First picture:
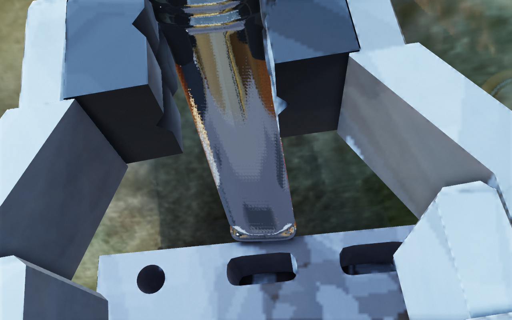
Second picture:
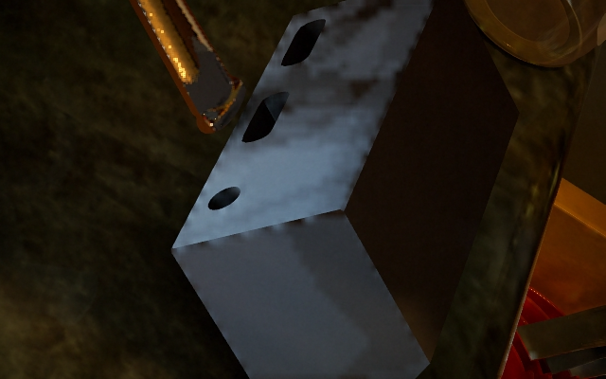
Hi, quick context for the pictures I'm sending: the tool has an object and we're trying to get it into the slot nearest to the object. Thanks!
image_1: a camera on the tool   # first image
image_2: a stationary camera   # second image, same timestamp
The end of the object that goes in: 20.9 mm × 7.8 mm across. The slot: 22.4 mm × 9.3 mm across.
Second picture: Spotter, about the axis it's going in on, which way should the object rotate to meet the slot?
Counterclockwise

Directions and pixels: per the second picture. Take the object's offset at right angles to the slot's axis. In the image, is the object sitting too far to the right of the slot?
No

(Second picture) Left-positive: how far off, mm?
9 mm

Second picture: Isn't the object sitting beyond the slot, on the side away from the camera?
Yes

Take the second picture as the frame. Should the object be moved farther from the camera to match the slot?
No

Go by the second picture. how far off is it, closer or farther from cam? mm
farther, 8 mm
